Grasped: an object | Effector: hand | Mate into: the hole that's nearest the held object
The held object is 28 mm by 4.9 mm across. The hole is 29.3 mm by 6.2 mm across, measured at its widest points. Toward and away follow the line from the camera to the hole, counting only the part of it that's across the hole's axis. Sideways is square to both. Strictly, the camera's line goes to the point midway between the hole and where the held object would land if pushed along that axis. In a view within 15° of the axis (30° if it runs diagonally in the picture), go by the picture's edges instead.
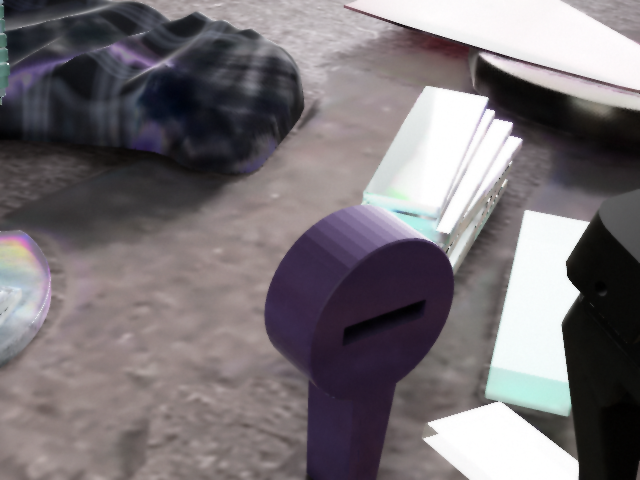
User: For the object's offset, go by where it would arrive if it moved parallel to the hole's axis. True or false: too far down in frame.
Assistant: True

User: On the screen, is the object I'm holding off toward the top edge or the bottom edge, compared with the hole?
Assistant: bottom

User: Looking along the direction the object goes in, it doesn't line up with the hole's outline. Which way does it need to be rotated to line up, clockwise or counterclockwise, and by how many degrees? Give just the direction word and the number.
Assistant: counterclockwise 8

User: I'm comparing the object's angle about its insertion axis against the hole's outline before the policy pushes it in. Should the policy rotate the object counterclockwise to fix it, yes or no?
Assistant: Yes.

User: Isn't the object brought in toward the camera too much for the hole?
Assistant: No

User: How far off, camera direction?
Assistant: 6.6 mm too far from the camera.
